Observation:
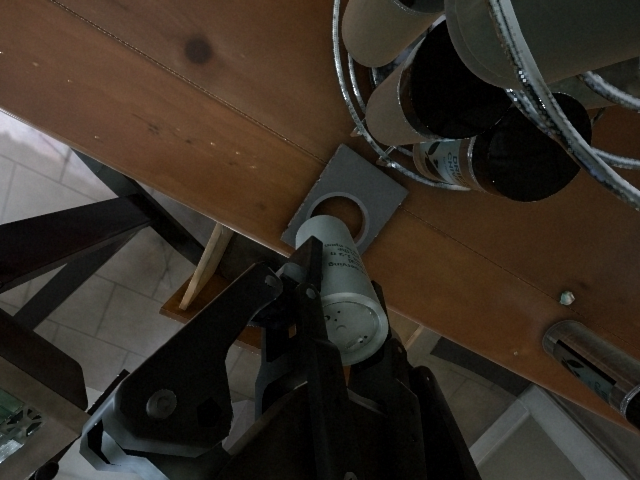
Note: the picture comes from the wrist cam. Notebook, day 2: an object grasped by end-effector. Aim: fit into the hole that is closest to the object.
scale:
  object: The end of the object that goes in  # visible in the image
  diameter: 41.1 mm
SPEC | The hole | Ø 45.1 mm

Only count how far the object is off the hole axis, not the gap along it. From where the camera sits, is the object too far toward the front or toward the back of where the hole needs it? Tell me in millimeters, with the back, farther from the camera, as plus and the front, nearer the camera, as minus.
+4.3 mm

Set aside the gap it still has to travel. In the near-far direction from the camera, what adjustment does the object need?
Move it nearer the camera.

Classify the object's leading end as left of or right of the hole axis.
left

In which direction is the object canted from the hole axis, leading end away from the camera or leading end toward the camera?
toward

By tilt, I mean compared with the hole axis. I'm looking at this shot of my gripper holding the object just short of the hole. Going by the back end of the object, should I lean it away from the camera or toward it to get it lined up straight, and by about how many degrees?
Toward the camera, 9°
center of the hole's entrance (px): (337, 224)
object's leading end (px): (323, 239)
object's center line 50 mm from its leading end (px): (331, 277)
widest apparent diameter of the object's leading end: 54 px
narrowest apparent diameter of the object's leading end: 48 px
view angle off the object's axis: 27°
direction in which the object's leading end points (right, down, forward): [-0.08, -0.44, 0.89]

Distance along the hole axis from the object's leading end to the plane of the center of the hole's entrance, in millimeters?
Can't tell exactly at this size: roughly 12 to 35 mm. A closer look would settle it.
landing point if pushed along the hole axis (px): (322, 234)
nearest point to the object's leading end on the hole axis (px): (339, 229)
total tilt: 9°
